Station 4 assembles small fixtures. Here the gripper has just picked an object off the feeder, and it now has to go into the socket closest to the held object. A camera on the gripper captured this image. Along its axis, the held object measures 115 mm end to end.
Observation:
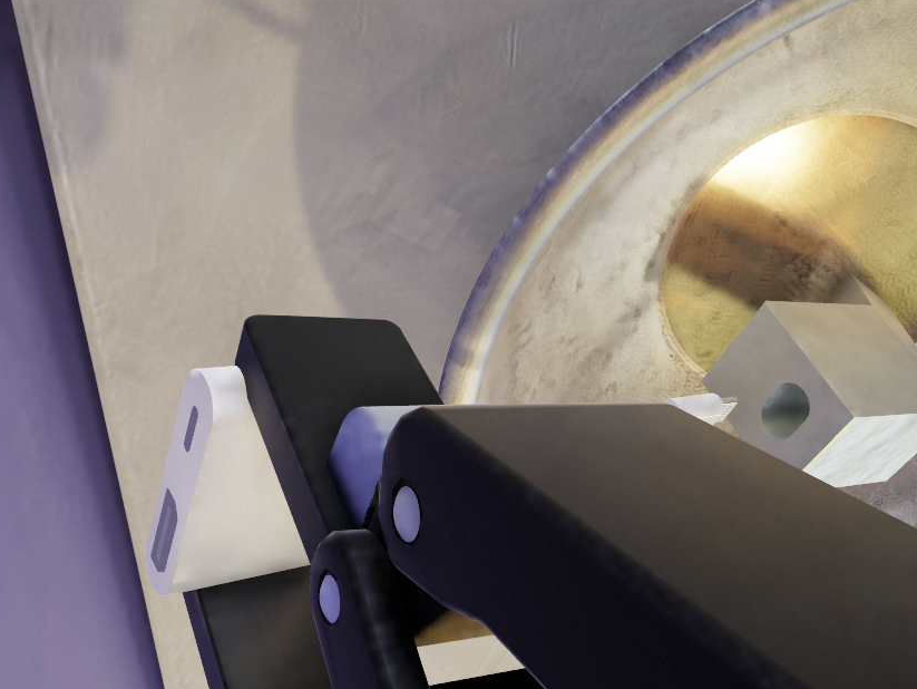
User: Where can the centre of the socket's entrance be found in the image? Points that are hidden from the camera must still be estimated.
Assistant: [785, 411]
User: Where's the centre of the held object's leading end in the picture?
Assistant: [729, 409]
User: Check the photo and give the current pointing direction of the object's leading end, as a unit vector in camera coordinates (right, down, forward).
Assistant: [0.77, -0.10, 0.63]
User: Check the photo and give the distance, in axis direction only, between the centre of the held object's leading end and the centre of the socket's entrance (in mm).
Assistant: 21.6 mm
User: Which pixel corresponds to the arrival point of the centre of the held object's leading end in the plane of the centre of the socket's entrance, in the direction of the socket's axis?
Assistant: [798, 405]
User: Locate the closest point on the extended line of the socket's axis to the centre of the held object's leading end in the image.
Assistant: [716, 414]
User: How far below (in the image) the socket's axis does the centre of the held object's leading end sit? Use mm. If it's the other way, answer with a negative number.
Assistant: -1.0
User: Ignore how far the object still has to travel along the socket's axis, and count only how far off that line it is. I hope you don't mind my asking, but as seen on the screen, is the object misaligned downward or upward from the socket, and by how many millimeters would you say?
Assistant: Upward, 1.0 mm
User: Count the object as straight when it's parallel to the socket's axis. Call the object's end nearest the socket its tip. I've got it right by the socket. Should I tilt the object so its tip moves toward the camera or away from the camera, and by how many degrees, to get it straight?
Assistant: Tip toward the camera, 3.3°
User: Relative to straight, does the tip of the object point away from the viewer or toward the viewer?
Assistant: away
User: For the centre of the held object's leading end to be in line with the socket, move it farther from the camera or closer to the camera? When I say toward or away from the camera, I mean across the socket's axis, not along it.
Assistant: Farther
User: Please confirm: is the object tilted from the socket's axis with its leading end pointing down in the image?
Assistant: No
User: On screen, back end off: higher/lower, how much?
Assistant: Lower, 3.5°
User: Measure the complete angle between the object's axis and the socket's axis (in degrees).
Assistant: 4.8°
